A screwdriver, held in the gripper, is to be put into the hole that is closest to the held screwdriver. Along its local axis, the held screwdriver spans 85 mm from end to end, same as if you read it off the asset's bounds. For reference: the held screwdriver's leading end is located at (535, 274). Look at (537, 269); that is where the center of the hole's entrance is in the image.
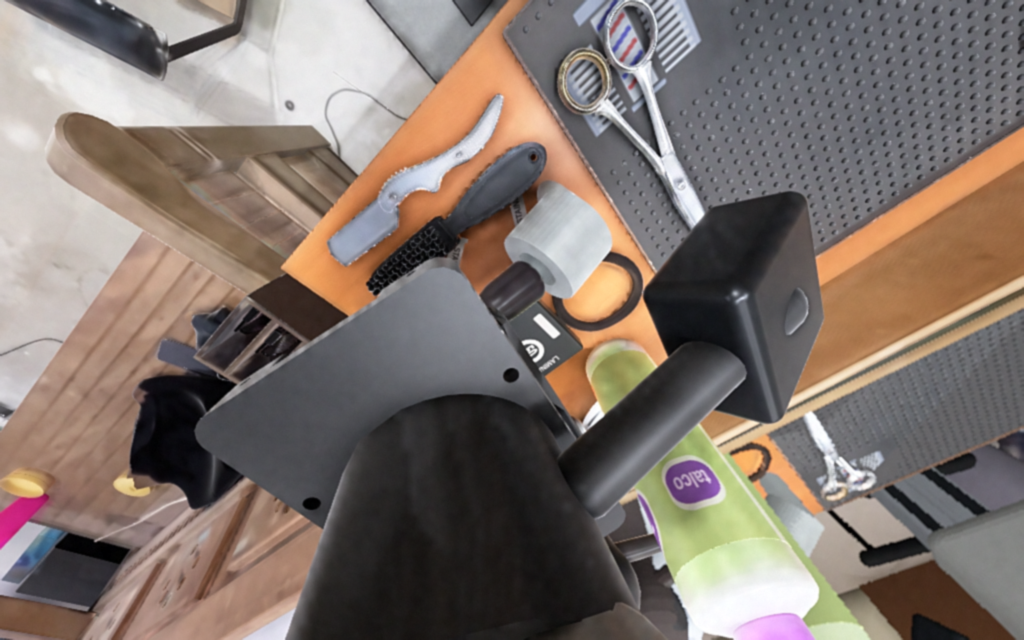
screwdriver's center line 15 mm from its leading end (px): (514, 290)
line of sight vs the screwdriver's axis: 70°
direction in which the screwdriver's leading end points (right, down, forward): [0.76, -0.61, 0.21]
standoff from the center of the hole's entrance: 3.3 mm
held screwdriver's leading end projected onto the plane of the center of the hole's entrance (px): (538, 270)
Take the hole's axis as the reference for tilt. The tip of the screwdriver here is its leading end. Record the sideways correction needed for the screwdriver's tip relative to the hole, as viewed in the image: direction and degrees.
Left, 11°
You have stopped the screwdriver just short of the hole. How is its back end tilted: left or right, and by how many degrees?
Left, 11°
